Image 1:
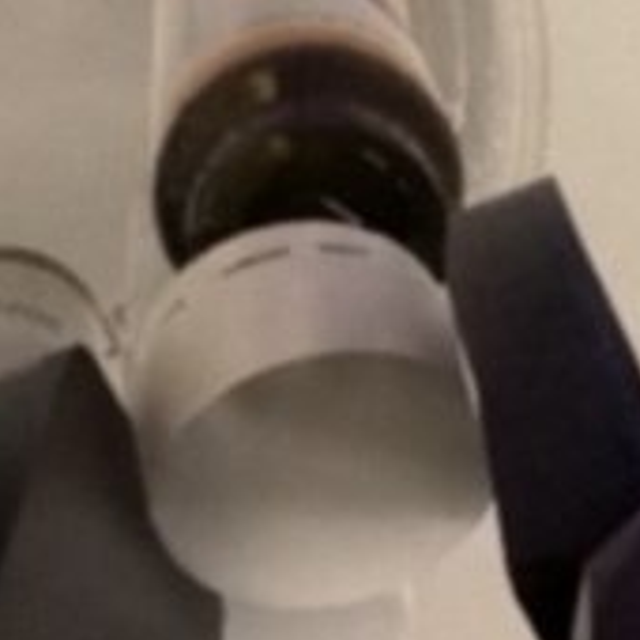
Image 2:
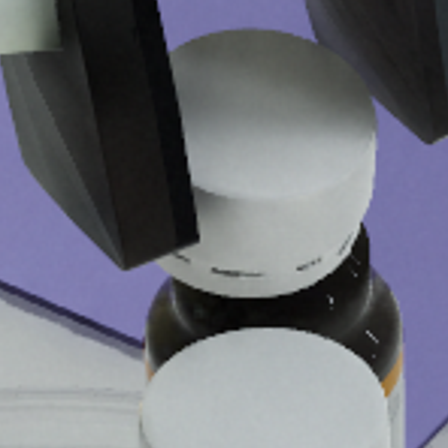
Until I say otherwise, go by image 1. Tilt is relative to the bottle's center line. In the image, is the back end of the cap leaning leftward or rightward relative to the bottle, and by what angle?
Rightward, 4°
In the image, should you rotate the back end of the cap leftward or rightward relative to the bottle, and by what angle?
Leftward, 4°
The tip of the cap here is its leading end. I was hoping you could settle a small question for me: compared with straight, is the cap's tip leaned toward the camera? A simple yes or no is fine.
Yes
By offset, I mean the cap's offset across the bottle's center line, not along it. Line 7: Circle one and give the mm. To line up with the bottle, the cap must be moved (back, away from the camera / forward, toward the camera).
Forward, toward the camera, 2.8 mm
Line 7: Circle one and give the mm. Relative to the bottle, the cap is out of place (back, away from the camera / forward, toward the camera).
Back, away from the camera, 2.8 mm
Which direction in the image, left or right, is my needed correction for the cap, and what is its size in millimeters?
Right, 3.0 mm
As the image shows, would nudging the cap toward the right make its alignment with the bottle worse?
No
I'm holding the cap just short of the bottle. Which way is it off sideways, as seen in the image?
Left.
